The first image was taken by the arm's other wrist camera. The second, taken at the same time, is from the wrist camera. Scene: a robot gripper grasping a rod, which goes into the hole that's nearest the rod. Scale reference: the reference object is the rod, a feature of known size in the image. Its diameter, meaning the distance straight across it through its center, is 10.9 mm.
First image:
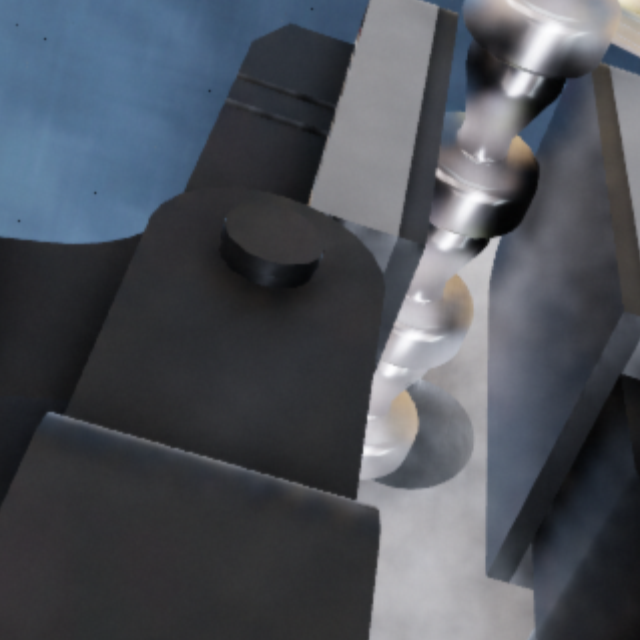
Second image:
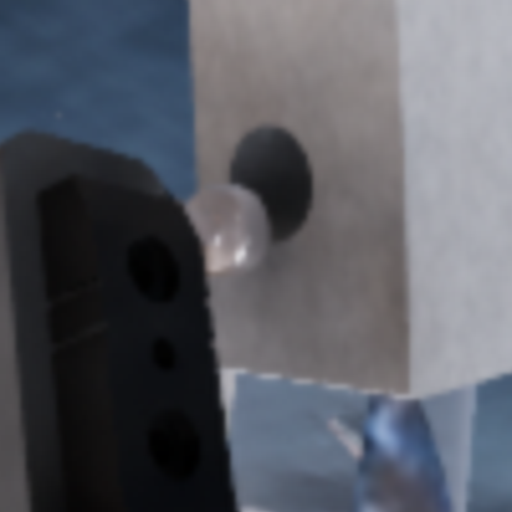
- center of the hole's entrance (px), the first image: (404, 430)
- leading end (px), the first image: (351, 437)
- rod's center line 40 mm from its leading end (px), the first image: (495, 113)
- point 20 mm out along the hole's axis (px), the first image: (437, 294)
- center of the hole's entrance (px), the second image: (269, 184)
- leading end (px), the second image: (236, 231)
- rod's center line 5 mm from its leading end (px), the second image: (209, 230)
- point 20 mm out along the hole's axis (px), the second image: (141, 195)
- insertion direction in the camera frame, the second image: [0.79, -0.07, 0.61]
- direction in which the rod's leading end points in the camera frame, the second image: [0.72, 0.04, 0.70]
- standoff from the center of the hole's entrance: 3 mm
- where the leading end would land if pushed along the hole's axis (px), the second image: (252, 229)
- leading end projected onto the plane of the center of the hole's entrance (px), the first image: (348, 453)
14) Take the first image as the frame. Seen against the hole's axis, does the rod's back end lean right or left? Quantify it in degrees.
right, 8°
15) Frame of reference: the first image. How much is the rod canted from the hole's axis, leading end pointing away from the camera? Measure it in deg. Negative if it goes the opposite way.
-4
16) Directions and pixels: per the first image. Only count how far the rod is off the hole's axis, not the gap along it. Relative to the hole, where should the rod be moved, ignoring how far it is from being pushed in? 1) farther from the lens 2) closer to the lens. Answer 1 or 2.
1
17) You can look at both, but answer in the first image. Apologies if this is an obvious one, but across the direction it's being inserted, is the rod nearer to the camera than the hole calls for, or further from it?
nearer
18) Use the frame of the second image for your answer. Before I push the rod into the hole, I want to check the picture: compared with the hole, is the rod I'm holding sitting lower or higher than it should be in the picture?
lower
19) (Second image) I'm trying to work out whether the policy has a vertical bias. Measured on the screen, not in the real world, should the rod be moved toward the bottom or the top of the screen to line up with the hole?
Top
